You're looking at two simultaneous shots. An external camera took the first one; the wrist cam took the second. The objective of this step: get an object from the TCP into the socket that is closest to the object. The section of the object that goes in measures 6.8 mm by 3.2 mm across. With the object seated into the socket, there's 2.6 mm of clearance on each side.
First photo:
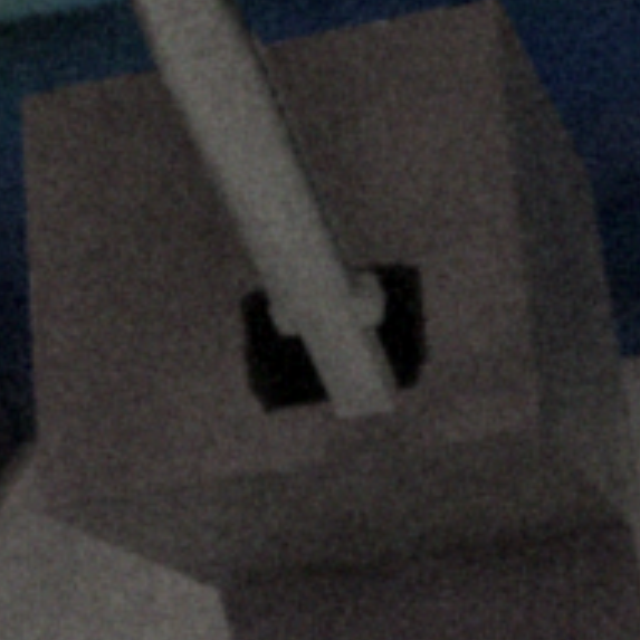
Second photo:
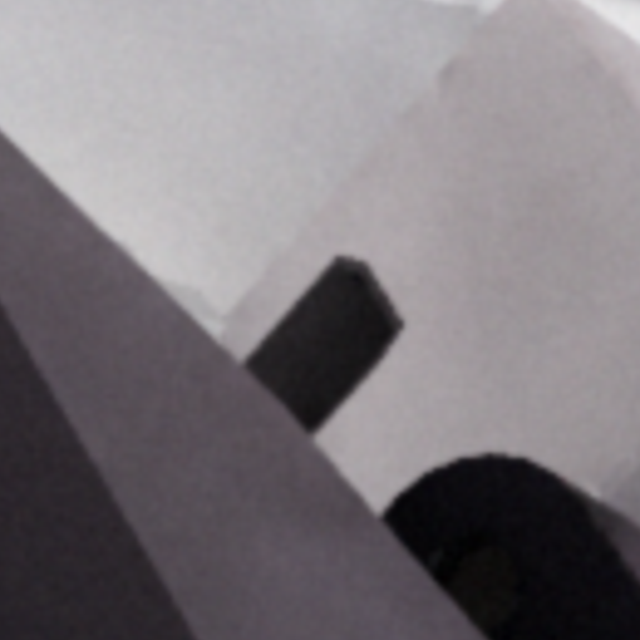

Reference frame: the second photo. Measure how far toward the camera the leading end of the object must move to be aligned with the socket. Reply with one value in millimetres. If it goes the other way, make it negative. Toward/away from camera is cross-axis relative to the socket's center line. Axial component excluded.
6.4

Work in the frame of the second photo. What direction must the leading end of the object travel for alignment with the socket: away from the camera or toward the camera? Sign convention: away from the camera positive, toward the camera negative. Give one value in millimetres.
-6.4

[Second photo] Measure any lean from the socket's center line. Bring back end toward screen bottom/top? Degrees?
Toward screen top, 9°

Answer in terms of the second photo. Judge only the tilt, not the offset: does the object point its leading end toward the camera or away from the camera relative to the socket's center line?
away

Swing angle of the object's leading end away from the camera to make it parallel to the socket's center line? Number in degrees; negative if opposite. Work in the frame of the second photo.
-22

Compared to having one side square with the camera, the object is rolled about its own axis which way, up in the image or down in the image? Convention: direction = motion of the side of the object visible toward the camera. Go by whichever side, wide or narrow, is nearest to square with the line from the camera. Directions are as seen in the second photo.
down

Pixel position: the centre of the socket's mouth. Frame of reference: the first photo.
(333, 336)

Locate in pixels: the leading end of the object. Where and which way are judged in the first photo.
(368, 399)

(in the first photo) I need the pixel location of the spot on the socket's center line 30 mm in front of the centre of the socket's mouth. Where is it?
(169, 187)

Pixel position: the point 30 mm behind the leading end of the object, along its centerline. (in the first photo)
(222, 71)

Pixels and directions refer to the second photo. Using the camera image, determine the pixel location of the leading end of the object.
(190, 332)

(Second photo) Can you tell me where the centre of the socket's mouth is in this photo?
(296, 377)

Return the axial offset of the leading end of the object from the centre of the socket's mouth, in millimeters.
2.9 mm

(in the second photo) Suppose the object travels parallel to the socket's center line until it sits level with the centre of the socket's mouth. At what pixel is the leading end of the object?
(230, 357)

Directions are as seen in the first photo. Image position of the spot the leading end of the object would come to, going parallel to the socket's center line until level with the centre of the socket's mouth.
(380, 409)

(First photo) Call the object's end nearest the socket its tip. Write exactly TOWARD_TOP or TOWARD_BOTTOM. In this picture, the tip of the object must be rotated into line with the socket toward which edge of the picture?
TOWARD_TOP

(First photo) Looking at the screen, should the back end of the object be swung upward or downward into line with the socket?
downward
